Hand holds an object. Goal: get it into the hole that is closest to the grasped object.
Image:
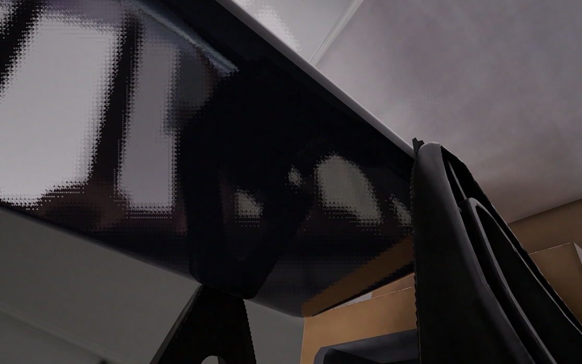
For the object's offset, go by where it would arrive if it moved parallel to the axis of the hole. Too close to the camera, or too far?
Too far.
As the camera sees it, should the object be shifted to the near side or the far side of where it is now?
the near side
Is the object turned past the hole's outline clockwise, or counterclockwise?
counterclockwise
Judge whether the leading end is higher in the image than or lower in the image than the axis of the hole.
Higher
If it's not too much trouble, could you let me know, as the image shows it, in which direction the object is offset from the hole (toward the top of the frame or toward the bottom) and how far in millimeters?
Toward the top of the frame, 15.9 mm
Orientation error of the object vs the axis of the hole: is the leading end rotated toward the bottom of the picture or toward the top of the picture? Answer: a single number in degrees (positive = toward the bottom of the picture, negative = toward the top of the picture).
1
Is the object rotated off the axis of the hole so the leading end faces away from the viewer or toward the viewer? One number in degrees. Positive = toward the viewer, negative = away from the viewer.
0
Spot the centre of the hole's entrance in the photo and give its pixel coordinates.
[408, 349]
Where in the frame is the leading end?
[385, 278]
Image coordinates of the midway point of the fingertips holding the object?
[305, 237]
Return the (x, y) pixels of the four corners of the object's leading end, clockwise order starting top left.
[309, 302], [487, 219], [495, 242], [308, 321]
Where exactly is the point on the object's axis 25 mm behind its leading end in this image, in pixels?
[323, 246]
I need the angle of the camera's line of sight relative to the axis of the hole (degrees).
39°
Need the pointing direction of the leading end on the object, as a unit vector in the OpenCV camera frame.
[0.72, 0.49, 0.50]
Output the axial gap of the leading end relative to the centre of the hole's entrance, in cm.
1.66 cm
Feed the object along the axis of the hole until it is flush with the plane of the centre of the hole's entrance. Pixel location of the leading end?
[419, 294]
